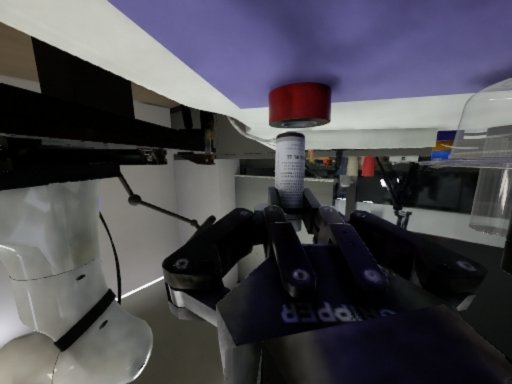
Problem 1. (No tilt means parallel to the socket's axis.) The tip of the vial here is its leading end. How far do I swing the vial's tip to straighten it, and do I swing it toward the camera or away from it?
9.6°, toward the camera
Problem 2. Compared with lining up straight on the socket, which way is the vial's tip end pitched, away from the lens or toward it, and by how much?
Away from the lens, 9.6°
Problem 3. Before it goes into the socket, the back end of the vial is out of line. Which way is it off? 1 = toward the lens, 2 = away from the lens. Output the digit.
1
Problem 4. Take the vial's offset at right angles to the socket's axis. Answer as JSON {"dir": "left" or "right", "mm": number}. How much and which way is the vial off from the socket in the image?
{"dir": "left", "mm": 7}
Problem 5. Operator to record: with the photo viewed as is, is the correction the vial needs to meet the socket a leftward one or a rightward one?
Rightward
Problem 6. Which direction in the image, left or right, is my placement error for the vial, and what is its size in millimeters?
Left, 7 mm
